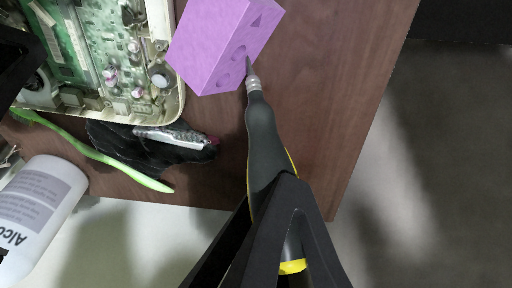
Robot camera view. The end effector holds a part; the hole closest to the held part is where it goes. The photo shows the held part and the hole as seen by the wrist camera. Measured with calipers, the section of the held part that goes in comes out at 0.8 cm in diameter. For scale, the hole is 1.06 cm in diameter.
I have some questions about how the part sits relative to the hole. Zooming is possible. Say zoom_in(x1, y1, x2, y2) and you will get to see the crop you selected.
zoom_in(200, 20, 300, 120)
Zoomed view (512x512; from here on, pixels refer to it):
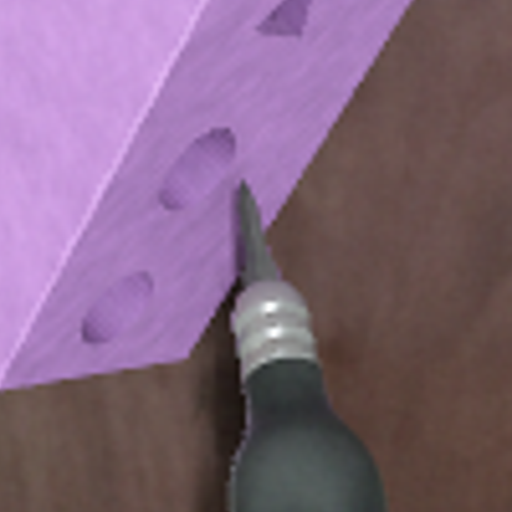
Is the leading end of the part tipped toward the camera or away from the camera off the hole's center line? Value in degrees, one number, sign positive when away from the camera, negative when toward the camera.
19
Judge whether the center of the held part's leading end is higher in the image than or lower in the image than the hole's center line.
higher
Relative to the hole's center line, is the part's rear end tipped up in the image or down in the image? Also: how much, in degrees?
26° down
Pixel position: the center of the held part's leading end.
(243,182)
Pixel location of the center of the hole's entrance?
(198,170)
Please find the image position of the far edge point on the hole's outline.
(215,186)
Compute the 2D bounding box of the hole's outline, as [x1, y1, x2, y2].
[160, 128, 236, 211]
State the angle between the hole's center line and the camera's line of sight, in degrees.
62
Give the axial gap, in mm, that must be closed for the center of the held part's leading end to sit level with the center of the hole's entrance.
4.6 mm
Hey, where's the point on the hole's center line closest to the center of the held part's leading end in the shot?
(226,199)
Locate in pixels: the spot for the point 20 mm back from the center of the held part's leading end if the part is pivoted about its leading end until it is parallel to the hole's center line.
(371,308)
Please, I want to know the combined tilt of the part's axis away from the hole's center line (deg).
32
